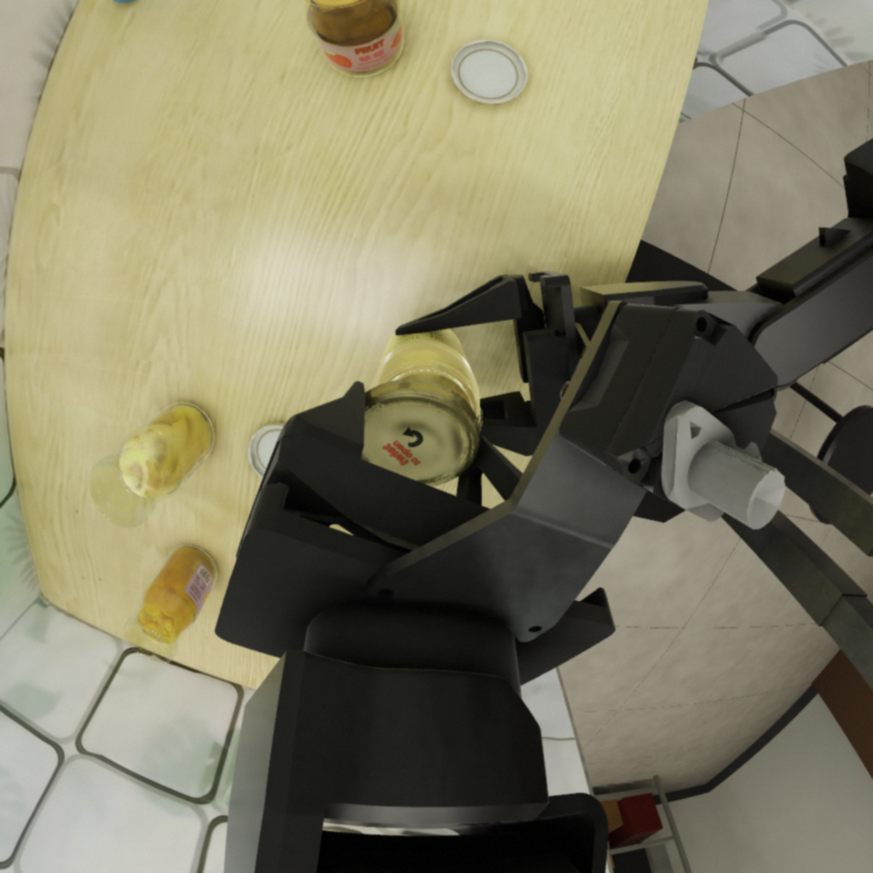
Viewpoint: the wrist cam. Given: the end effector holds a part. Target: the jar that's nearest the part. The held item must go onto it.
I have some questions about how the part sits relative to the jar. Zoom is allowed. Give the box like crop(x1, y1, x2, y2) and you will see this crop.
crop(290, 300, 540, 550)
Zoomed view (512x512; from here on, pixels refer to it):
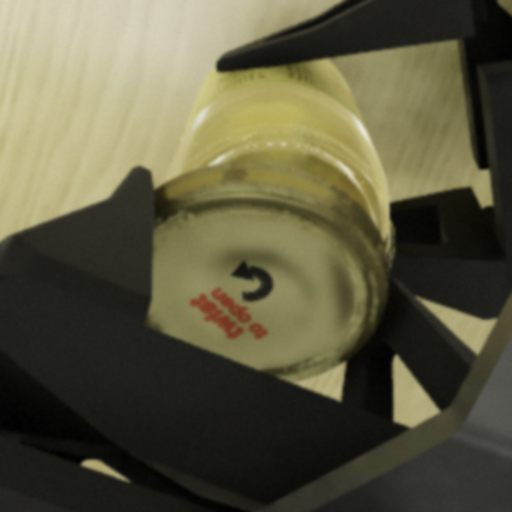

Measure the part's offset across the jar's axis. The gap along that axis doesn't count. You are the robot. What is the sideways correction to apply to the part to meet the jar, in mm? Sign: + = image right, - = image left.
+5.1 mm

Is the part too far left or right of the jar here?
left

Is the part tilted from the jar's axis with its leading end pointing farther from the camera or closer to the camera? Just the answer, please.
Closer

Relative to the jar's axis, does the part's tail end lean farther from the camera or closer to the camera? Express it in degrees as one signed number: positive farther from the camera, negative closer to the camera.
20

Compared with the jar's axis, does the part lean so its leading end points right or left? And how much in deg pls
Right, 2 degrees
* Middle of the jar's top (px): (276, 251)
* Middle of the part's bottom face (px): (252, 271)
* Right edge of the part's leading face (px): (388, 277)
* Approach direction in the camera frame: [-0.03, -0.39, 0.92]
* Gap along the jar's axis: 12.1 mm
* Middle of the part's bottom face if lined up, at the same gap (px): (277, 272)
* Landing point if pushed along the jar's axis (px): (253, 250)
